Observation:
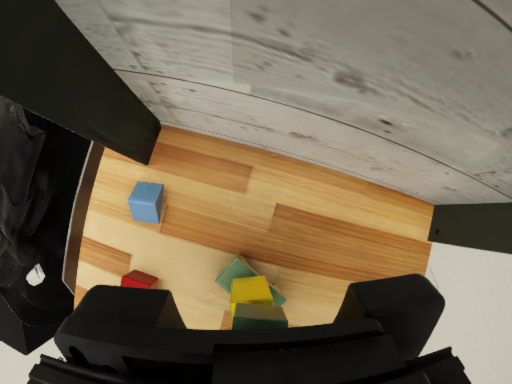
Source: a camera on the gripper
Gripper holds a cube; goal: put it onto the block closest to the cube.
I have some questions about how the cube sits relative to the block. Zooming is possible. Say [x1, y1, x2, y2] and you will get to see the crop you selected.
[210, 270, 310, 370]
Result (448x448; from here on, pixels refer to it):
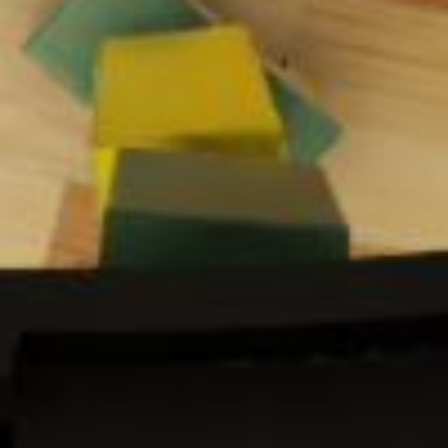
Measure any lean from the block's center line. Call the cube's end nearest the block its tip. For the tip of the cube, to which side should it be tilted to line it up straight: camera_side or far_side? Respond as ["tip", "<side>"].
["tip", "camera_side"]
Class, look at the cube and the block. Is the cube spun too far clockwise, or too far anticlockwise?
clockwise
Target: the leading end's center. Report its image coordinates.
(209, 248)
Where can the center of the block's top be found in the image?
(194, 223)
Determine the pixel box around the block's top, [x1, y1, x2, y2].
[86, 125, 298, 314]
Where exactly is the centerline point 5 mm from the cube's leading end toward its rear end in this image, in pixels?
(210, 260)
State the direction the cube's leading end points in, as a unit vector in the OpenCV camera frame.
[-0.03, 0.14, 0.99]
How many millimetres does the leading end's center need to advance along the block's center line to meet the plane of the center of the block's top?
8.8 mm
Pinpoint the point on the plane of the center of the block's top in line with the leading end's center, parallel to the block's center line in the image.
(206, 223)
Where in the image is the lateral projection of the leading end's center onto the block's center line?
(197, 248)
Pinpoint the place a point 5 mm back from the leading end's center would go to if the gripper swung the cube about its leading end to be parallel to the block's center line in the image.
(211, 263)
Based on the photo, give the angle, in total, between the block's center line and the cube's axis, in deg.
5
